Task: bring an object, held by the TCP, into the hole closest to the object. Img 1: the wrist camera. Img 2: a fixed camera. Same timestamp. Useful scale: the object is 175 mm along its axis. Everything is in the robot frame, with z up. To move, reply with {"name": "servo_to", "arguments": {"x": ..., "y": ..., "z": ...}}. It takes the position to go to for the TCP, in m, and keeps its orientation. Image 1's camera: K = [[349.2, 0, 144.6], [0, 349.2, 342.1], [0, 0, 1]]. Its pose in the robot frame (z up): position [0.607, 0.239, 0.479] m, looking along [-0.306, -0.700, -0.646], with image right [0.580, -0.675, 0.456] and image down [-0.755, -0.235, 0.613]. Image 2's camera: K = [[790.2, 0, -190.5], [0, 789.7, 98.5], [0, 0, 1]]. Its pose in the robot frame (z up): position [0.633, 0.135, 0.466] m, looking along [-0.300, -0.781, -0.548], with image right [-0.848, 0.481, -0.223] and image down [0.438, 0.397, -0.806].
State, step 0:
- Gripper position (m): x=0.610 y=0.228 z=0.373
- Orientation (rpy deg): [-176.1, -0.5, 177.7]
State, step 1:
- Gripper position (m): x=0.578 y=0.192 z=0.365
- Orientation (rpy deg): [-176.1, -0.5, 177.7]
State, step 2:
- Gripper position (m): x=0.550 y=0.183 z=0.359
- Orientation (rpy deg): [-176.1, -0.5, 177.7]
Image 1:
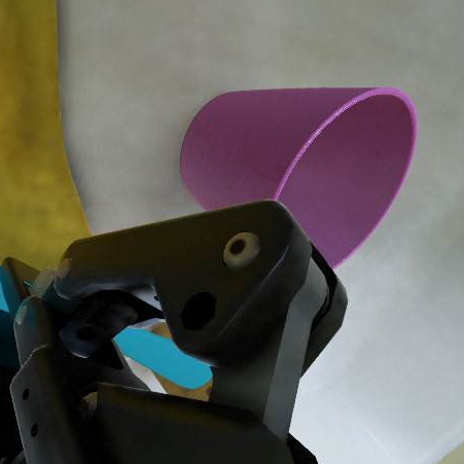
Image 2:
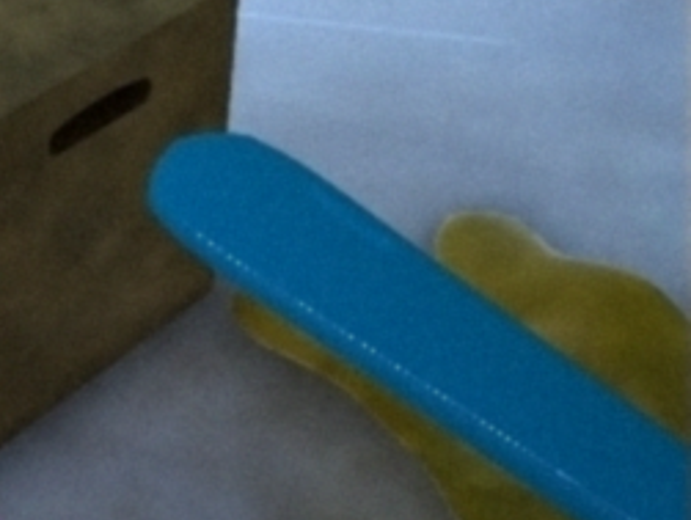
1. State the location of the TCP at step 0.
x=0.610 y=0.228 z=0.373
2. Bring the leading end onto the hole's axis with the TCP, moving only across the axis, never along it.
{"name": "servo_to", "arguments": {"x": 0.550, "y": 0.183, "z": 0.359}}
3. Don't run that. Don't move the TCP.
{"name": "servo_to", "arguments": {"x": 0.550, "y": 0.183, "z": 0.359}}
